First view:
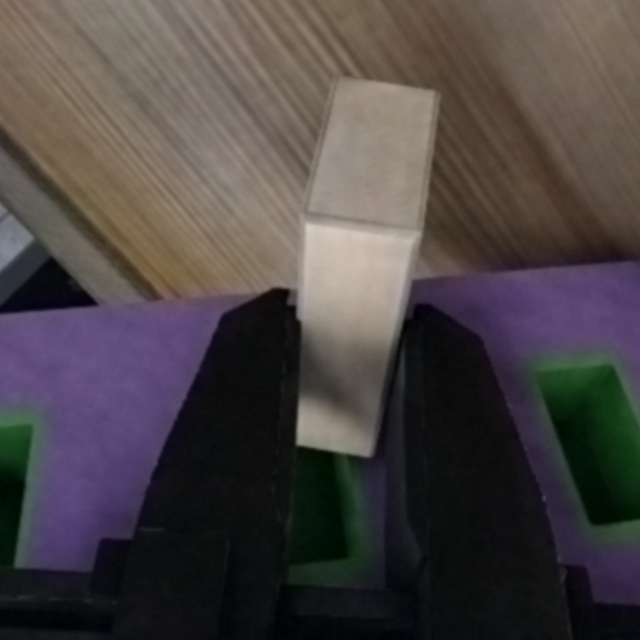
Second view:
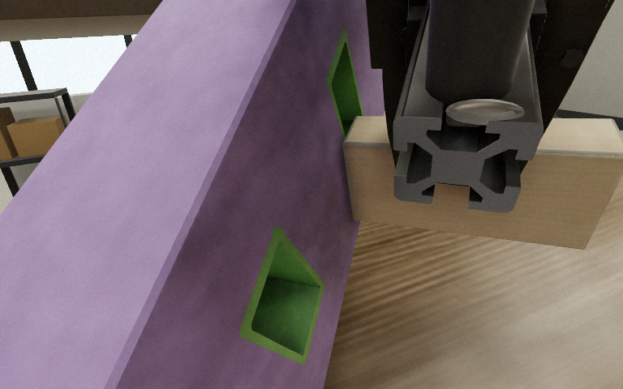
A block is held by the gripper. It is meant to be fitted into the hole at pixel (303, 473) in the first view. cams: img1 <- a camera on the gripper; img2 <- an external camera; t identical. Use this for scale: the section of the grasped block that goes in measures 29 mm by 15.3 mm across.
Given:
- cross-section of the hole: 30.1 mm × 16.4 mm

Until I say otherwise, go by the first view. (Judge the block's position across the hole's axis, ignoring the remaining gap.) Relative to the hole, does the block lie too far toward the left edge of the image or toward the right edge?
It lies too far toward the right edge.
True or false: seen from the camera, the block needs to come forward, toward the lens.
True
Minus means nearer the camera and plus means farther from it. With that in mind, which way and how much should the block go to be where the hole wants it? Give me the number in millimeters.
-18.4 mm
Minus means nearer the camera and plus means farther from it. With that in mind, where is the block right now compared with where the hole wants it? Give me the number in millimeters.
+18.4 mm
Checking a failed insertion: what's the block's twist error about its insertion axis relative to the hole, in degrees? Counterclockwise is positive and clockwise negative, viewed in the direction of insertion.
-17°
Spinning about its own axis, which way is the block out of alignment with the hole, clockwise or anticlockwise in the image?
It's out clockwise.
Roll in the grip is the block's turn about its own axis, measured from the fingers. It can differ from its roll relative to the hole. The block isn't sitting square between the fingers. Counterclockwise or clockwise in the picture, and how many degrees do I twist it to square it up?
Counterclockwise, 7°
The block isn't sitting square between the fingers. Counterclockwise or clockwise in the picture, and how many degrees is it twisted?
Clockwise, 7°
